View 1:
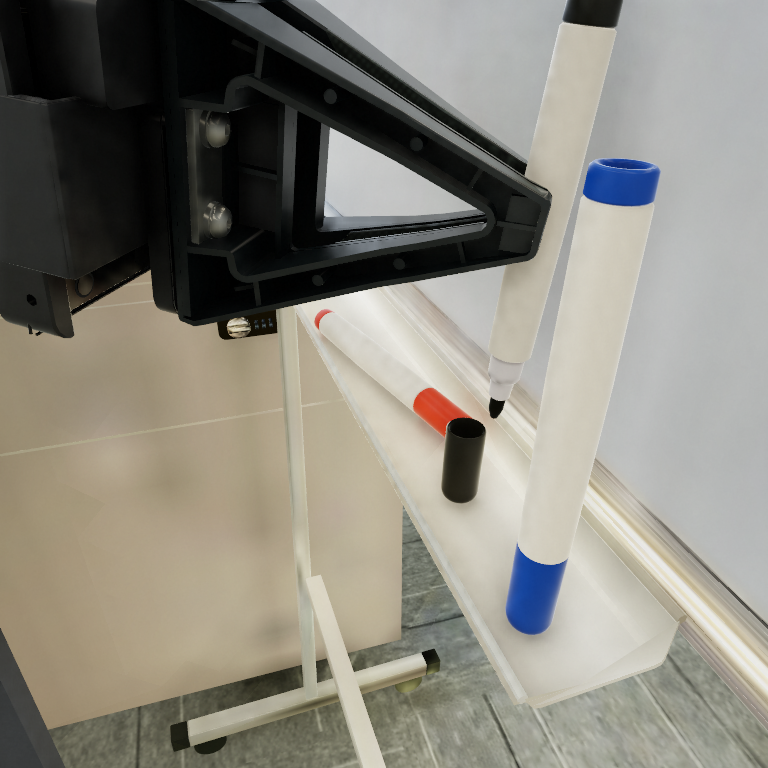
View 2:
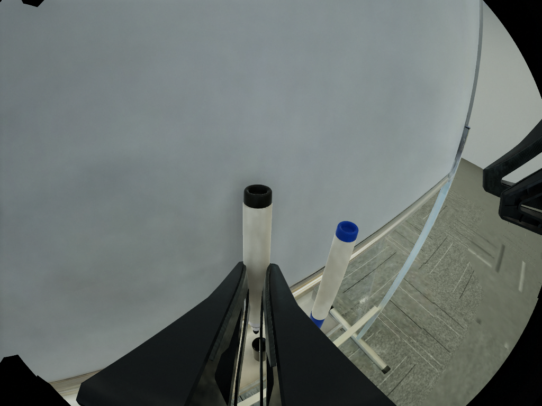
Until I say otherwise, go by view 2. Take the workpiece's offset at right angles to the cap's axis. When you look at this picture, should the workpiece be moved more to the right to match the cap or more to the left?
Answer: right
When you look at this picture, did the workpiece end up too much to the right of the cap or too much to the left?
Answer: left
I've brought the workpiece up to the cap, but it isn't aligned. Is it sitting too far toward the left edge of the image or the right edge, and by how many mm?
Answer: The left edge, 2.7 mm
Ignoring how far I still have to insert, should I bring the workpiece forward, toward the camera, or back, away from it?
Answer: I should bring it forward.
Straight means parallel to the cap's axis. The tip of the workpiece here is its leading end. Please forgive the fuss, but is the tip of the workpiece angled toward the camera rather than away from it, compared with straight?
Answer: Yes
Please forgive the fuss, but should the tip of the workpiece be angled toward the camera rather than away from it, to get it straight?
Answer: No
